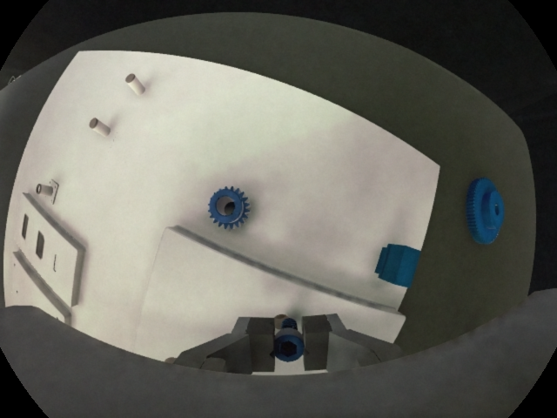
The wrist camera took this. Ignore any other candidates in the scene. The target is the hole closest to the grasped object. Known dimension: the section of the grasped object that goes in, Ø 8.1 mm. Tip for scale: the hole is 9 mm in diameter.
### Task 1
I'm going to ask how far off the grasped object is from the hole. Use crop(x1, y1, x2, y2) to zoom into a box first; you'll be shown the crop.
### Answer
crop(230, 270, 330, 370)
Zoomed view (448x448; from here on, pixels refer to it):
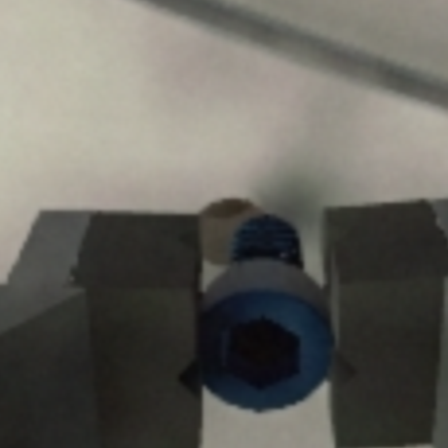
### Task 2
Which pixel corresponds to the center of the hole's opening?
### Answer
(231, 233)
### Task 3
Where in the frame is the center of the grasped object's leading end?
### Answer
(266, 245)
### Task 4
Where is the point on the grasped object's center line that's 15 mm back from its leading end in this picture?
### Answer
(264, 295)
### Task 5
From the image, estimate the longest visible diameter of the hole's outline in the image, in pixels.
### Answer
78
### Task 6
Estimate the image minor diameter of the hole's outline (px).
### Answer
67
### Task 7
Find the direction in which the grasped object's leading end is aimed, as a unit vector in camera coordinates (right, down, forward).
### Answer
[0.06, 0.18, 0.98]
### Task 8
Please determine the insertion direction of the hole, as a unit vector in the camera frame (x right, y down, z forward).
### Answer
[-0.07, 0.08, 0.99]
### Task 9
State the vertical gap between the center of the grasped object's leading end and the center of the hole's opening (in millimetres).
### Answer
3.4
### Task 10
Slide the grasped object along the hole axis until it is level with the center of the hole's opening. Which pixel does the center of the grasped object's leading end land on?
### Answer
(262, 232)
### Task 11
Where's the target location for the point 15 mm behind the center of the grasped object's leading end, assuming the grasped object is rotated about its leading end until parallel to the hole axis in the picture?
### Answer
(283, 308)
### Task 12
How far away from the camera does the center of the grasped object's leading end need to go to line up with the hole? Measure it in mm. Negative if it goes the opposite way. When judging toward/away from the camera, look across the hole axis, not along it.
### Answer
-0.8
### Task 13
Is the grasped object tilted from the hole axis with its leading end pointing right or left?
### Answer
Right
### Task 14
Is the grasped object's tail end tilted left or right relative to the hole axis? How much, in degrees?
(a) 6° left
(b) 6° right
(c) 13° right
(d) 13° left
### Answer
a
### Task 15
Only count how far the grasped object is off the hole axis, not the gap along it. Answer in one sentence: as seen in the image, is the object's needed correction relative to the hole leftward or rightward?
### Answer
Its needed correction is leftward.
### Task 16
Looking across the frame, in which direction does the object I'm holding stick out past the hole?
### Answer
To the right.
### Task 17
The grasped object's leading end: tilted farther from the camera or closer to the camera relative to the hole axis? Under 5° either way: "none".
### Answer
Farther
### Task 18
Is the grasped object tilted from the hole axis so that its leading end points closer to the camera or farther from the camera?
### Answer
Farther
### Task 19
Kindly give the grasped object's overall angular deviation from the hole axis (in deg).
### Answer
9
